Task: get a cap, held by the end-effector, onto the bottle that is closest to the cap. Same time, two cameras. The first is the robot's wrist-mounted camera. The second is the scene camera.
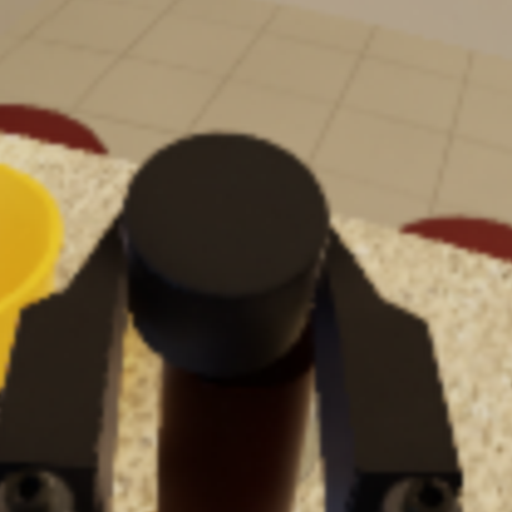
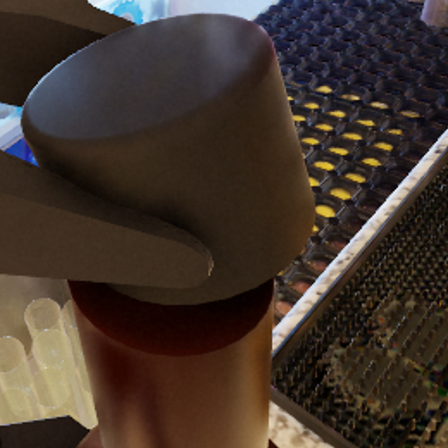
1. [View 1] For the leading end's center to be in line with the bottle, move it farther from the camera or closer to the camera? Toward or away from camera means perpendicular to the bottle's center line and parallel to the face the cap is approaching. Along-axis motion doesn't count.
closer
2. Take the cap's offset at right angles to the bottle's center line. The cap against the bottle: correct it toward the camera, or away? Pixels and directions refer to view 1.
toward the camera
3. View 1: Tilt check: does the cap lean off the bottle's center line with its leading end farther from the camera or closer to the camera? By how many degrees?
farther, 14°
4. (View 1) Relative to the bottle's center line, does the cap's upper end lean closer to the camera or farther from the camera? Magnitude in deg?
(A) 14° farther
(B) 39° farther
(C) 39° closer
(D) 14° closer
D
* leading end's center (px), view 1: [218, 293]
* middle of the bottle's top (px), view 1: [243, 326]
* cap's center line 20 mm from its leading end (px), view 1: [225, 222]
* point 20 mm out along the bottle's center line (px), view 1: [253, 236]
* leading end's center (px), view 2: [187, 215]
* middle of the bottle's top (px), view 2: [163, 260]
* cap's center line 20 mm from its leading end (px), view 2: [142, 97]
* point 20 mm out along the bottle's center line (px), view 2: [153, 154]
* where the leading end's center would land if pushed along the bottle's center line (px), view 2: [189, 241]
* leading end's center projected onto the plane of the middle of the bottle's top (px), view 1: [216, 316]
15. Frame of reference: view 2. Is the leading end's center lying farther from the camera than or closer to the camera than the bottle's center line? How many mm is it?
farther, 4 mm
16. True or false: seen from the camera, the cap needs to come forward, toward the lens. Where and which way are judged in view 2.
True
